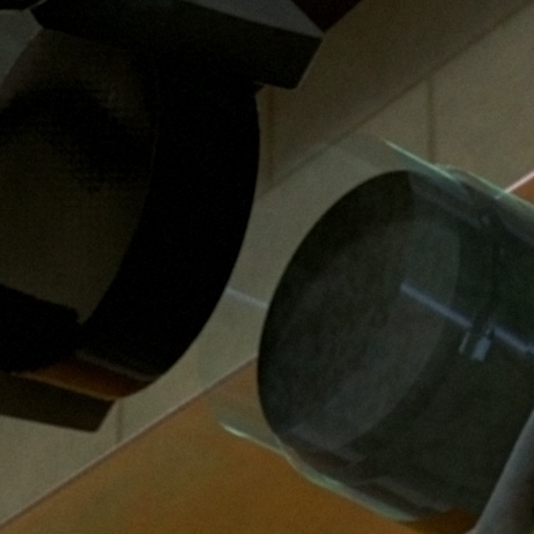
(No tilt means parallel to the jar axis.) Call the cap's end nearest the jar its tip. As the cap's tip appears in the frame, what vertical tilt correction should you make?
Tip tilted down
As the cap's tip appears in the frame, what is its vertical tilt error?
Tip tilted up
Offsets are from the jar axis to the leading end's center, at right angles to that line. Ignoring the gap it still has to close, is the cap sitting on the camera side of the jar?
Yes
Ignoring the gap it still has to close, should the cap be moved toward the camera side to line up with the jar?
No
